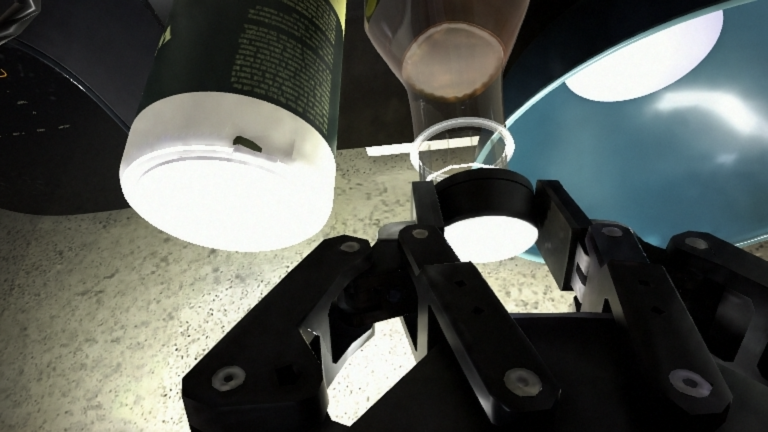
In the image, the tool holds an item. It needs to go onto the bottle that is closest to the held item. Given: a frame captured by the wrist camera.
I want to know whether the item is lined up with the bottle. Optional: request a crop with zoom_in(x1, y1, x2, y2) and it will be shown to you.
zoom_in(390, 110, 570, 290)
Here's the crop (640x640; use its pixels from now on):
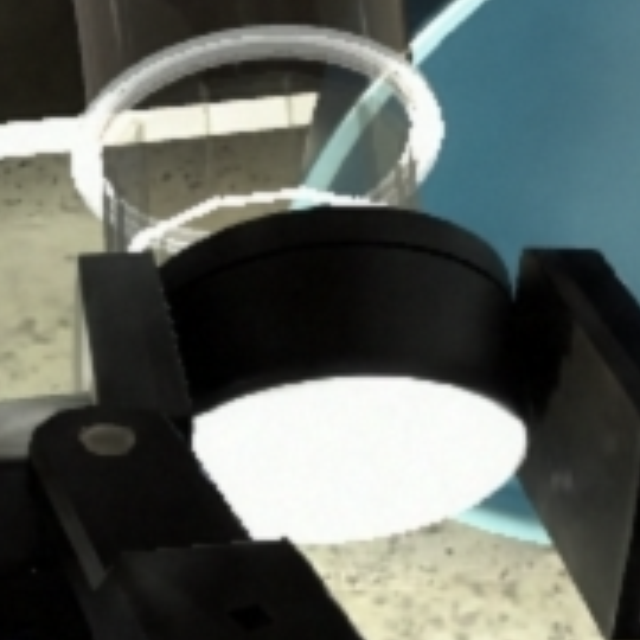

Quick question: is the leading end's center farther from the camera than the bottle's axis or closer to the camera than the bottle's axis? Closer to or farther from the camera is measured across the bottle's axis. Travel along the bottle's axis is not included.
Farther

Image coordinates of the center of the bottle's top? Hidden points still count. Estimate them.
(266, 282)

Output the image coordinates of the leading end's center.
(315, 311)

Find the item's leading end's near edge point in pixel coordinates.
(305, 200)

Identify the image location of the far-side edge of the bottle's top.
(276, 361)

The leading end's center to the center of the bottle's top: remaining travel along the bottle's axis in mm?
3 mm

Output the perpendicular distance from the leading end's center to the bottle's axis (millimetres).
5 mm
